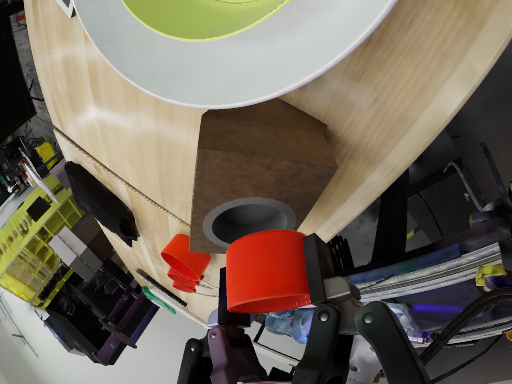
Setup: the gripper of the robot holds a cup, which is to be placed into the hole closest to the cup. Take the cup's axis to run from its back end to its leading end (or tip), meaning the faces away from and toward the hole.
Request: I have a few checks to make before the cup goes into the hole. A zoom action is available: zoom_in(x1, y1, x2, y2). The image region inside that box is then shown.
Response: zoom_in(120, 60, 390, 330)
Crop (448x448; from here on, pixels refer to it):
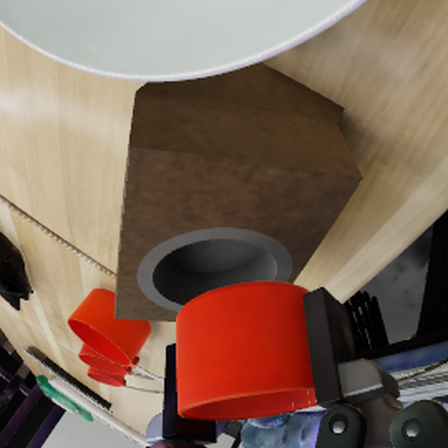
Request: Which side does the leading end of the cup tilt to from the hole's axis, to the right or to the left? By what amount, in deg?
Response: 0 degrees
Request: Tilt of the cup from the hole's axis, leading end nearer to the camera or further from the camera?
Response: Nearer
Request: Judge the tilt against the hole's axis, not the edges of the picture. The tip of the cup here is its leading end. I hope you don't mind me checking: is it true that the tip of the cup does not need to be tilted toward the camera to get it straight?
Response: Yes
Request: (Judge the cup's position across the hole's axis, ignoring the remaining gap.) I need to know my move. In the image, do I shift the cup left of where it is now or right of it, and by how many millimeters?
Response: Left of it, 10.5 mm
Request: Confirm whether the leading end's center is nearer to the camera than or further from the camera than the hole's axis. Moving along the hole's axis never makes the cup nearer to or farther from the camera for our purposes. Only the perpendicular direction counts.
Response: Nearer
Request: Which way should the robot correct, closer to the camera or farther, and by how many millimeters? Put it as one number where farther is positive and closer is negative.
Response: +17.9 mm
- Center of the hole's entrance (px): (215, 278)
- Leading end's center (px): (246, 310)
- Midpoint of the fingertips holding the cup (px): (252, 321)
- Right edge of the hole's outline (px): (277, 270)
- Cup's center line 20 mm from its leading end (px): (254, 364)
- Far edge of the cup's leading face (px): (247, 333)
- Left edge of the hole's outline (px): (153, 284)
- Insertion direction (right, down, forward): [-0.10, -0.75, 0.65]
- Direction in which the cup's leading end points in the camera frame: [-0.10, -0.81, 0.58]
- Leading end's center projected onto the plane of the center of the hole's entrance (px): (237, 250)
